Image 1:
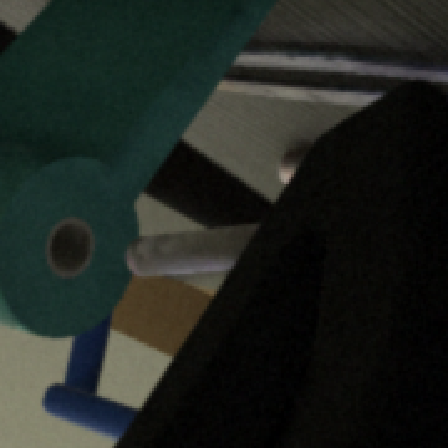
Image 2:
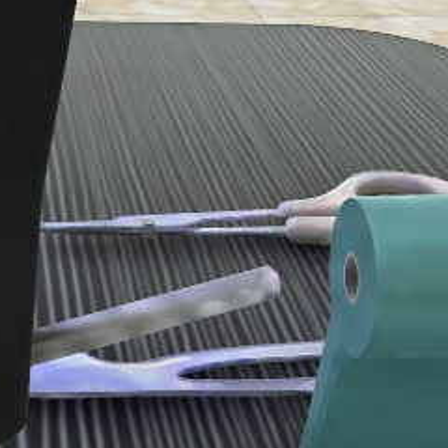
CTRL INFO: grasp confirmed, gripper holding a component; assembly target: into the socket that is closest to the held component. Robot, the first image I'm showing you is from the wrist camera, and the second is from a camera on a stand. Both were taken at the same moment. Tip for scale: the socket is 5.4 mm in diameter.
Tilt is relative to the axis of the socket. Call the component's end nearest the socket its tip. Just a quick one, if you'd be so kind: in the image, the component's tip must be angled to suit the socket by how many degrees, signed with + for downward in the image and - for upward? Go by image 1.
-8°
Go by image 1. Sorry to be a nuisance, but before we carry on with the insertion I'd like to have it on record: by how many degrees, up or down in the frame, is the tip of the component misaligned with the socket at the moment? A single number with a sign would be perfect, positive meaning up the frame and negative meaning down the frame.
-8°
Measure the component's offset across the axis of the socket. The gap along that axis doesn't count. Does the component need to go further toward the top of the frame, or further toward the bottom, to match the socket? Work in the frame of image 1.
Further toward the bottom
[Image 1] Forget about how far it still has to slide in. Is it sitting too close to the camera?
No
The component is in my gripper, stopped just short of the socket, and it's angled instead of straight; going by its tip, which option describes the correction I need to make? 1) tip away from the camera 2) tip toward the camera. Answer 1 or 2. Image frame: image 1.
2
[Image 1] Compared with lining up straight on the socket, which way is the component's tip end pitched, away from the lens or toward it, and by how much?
Away from the lens, 18°
